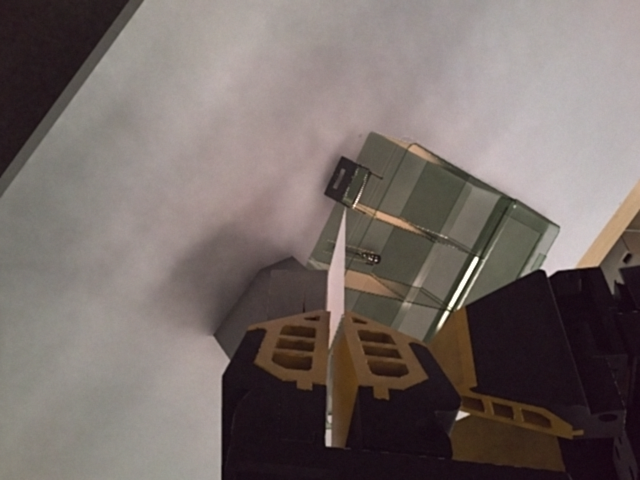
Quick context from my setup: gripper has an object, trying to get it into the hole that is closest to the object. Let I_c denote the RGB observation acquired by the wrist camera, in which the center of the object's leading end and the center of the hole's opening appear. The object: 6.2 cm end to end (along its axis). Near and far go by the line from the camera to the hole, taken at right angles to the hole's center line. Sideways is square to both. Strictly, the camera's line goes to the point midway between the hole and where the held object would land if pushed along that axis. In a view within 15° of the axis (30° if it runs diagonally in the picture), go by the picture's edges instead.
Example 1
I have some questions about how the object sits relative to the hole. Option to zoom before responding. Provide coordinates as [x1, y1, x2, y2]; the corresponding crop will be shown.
[150, 190, 410, 450]
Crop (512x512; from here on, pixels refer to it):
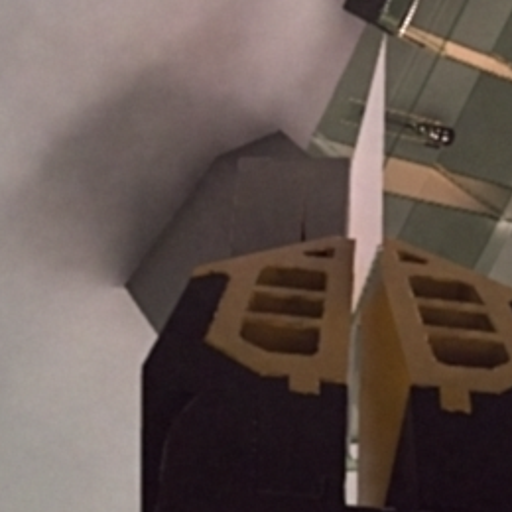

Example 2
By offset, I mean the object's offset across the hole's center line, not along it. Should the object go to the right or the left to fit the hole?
It should go to the left.

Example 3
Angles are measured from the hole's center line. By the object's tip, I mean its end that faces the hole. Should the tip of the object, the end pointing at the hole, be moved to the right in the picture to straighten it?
Yes

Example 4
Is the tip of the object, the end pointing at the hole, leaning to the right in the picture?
No

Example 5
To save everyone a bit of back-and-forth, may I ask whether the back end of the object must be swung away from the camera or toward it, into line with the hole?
Away

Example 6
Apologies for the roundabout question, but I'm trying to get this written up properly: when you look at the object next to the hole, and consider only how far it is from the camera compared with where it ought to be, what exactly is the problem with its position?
It's too close to the camera

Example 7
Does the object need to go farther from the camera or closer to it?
Farther from the camera, by 12.4 mm.

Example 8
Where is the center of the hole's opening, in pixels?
(304, 268)

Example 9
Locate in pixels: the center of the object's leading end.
(350, 250)

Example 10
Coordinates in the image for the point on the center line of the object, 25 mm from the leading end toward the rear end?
(361, 210)

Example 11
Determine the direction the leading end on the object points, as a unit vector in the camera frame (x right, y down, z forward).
[-0.08, 0.45, 0.89]

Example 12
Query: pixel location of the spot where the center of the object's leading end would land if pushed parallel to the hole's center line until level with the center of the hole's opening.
(364, 294)

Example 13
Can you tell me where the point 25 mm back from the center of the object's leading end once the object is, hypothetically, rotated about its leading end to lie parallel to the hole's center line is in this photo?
(335, 204)

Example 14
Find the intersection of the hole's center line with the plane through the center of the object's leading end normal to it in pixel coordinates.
(283, 221)

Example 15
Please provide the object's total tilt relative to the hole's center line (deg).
12
